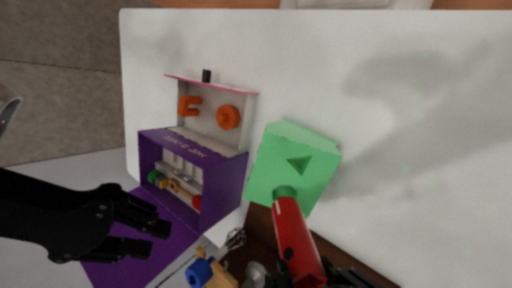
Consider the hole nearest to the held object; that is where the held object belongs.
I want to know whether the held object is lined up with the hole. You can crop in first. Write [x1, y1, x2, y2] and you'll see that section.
[180, 98, 370, 288]
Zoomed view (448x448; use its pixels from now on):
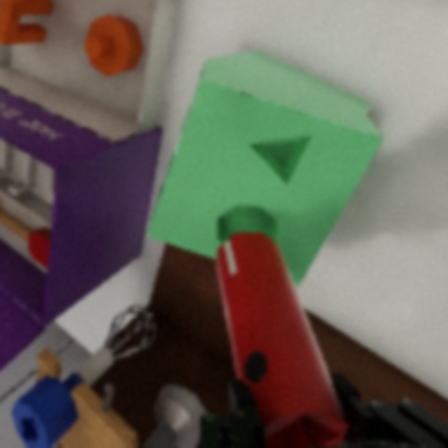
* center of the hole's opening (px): (247, 230)
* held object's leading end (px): (241, 236)
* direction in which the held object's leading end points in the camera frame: [-0.07, -0.44, 0.89]
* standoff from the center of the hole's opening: 1.16 cm
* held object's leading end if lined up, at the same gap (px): (247, 243)
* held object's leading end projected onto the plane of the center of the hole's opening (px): (241, 223)
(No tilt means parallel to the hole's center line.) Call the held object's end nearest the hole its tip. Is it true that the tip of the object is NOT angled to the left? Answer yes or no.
no
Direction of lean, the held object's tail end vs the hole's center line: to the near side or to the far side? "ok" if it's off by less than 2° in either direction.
far side
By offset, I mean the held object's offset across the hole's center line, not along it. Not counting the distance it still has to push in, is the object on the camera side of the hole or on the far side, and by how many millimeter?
On the camera side, 5.0 mm.
